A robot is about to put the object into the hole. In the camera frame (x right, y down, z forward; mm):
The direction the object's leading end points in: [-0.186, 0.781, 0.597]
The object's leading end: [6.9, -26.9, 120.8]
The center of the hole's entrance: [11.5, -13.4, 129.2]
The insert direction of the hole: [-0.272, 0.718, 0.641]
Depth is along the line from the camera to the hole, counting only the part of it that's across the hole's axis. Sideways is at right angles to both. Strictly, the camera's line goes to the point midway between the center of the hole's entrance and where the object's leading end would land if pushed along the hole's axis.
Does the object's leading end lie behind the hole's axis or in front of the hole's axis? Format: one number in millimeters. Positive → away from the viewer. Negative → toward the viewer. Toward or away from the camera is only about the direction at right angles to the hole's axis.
0.5

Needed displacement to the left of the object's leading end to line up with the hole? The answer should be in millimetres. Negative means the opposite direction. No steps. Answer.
-9.1

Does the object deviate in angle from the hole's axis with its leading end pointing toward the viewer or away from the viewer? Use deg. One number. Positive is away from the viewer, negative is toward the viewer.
-2.9

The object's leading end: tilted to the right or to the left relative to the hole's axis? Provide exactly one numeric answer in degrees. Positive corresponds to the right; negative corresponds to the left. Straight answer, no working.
5.9
